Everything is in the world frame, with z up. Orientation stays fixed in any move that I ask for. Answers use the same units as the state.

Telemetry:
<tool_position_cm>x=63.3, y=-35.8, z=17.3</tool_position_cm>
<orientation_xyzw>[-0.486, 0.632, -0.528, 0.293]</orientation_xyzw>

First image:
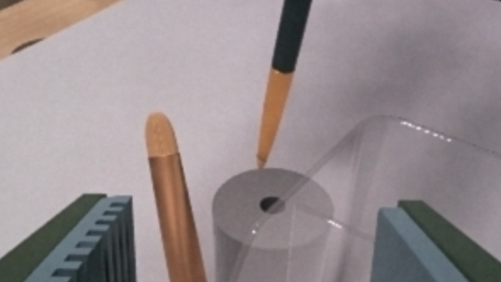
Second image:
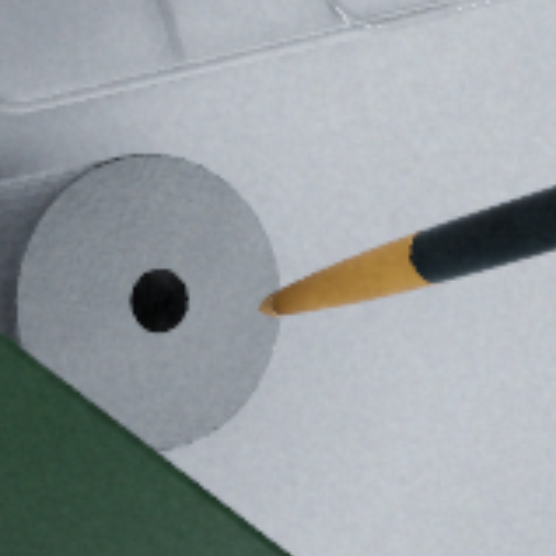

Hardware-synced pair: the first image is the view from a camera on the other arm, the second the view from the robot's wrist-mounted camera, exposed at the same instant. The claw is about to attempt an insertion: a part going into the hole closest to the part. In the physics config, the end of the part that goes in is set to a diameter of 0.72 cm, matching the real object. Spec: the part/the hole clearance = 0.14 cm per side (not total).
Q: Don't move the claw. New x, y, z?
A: x=63.3, y=-35.8, z=17.3
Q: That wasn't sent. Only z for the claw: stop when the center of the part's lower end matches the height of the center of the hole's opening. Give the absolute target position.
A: x=63.3, y=-35.8, z=15.5
